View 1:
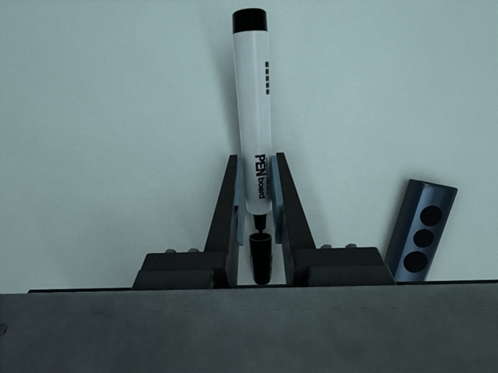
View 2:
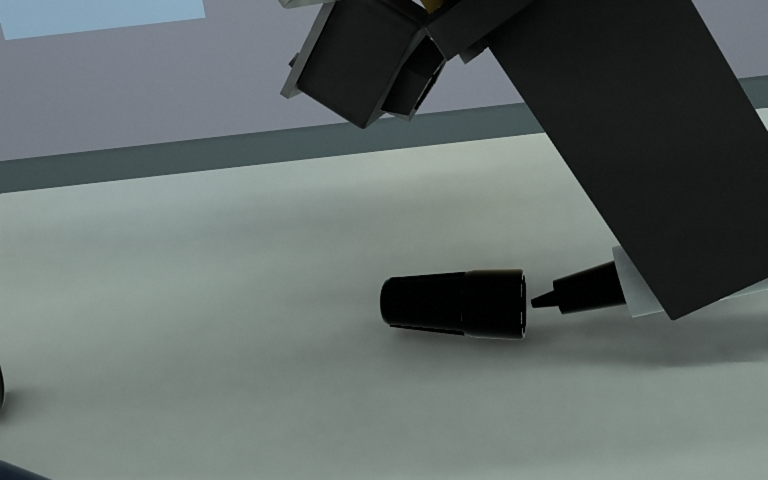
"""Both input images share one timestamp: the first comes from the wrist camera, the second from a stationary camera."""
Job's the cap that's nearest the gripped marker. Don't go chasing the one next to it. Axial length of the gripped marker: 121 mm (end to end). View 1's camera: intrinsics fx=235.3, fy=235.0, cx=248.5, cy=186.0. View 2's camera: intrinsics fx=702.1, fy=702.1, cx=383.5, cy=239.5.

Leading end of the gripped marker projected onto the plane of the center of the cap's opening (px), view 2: (523, 303)
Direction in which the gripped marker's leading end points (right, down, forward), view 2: [-0.89, 0.27, 0.36]
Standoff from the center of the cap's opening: 1.9 mm
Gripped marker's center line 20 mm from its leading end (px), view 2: (622, 281)
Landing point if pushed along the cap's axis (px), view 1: (260, 236)
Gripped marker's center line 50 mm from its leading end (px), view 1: (257, 163)
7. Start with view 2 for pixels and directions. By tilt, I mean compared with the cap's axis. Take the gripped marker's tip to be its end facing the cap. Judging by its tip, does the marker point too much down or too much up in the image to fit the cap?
down
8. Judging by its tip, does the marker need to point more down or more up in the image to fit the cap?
up
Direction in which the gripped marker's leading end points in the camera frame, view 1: [0.06, 0.90, 0.43]
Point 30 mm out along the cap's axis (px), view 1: (258, 192)
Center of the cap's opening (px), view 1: (260, 236)
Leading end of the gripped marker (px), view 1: (260, 234)
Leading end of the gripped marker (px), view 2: (532, 304)
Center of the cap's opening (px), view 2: (523, 304)
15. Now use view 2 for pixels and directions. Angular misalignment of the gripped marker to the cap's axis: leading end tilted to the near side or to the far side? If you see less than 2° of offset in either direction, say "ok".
Far side
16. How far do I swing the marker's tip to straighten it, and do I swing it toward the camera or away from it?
7°, toward the camera
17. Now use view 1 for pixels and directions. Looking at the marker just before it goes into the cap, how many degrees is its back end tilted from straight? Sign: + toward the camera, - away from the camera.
+16°
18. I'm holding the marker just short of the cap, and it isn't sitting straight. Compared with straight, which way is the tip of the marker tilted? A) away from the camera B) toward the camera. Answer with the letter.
A
